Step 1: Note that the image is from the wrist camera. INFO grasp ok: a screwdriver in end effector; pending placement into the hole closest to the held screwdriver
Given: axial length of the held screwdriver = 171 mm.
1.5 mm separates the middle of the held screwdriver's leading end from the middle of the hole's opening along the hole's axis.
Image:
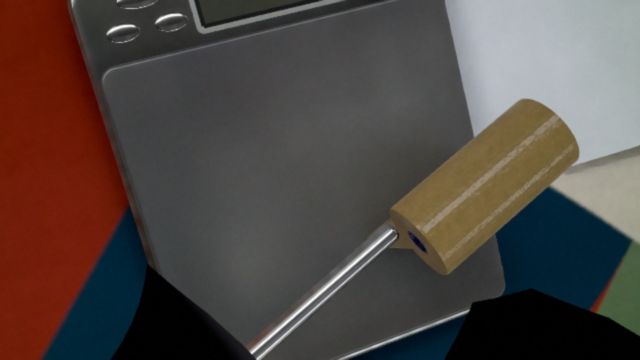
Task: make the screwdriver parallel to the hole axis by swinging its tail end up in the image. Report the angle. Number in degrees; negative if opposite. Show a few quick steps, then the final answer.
Leading end at (394, 228)
30 mm back along its center line: (288, 322)
If it were straight, that would be at (286, 320)
The difference has a component of 2.7 px down in the image
At about 4.85 px/mm, that's 2.7 / 4.85 = 0.6 mm
Its tail end leans asin(0.6 / 30) = 1° that way, so its leading end points up in the image
Answer: 1

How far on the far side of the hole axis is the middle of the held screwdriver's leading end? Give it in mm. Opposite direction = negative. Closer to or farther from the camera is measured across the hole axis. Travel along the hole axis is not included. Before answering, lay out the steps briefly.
Leading end at (394, 228), hole at (417, 242)
Gap along the axis ≈ 1.5 mm
Pushed straight in, it lands at (399, 224)
Its miss has a component of 1.6 px farther from the camera
Scale that way ≈ 0.94 px/mm
Offset = 1.6 / 0.94 = 1.7 mm
Answer: 1.7
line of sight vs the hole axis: 78 degrees
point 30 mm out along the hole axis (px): (308, 336)
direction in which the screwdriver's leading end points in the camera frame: [0.75, -0.64, 0.16]
